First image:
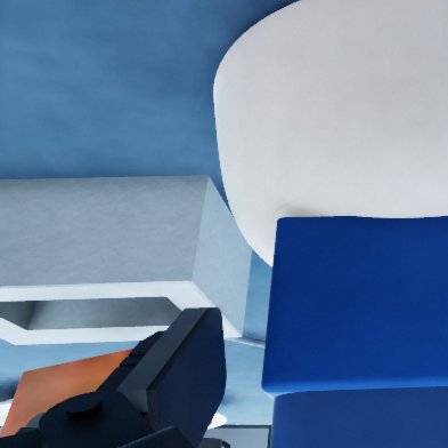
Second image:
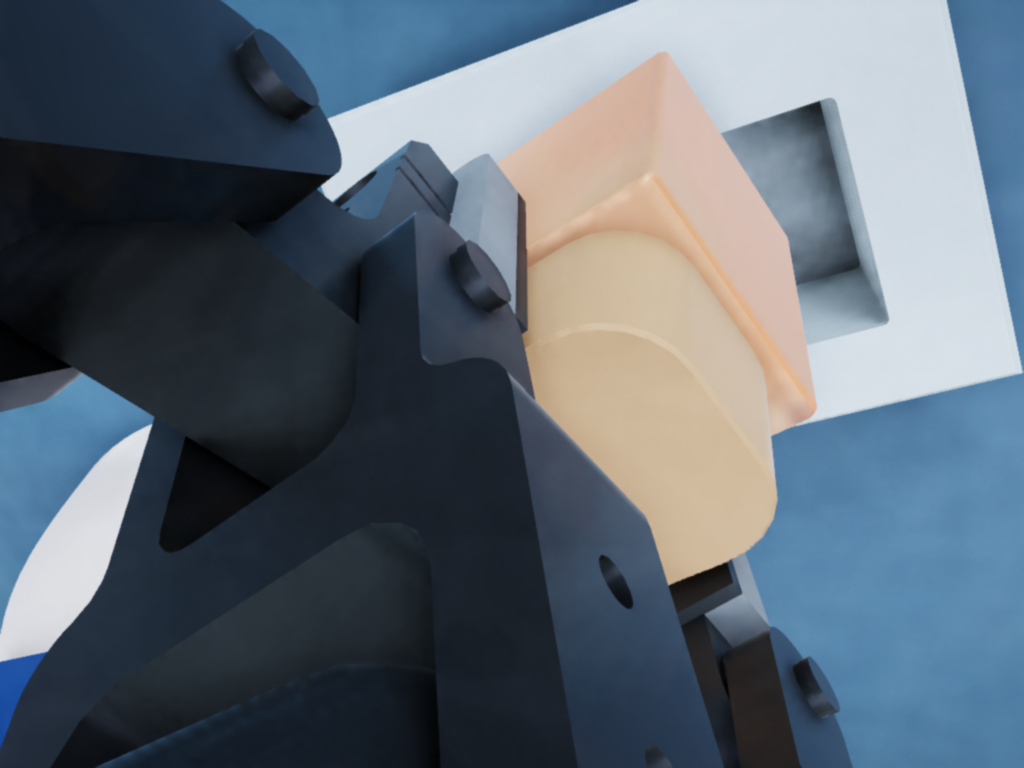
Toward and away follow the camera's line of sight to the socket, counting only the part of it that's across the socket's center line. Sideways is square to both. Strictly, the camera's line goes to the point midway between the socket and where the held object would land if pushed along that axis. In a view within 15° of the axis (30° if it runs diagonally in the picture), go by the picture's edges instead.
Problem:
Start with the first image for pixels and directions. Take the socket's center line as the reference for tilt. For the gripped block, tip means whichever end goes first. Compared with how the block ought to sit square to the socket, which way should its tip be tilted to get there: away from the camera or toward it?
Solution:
Toward it
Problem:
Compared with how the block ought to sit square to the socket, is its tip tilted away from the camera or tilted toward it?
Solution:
Away from the camera
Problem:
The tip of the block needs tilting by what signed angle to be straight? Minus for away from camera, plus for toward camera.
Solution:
+12°
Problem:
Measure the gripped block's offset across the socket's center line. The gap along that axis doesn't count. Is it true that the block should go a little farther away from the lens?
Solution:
No
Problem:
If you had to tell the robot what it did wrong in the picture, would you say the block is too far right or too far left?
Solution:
I'd say it's too far right.
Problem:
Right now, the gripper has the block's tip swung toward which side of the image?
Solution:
Right
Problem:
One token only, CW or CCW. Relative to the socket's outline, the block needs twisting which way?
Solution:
CW
